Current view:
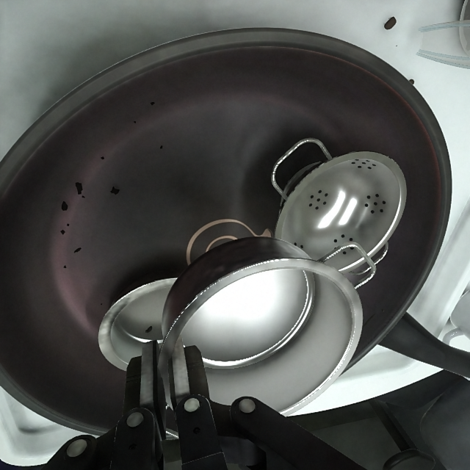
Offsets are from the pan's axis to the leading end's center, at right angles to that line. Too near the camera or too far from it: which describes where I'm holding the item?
Too near the camera.
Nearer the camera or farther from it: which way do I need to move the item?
Farther from it.
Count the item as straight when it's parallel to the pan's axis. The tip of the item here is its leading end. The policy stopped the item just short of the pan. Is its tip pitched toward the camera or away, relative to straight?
Its tip is pitched away from the camera.
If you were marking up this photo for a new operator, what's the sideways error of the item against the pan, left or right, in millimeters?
Left, 5 mm
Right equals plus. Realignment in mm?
5 mm
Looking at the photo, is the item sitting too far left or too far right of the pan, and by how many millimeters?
Too far left, 5 mm
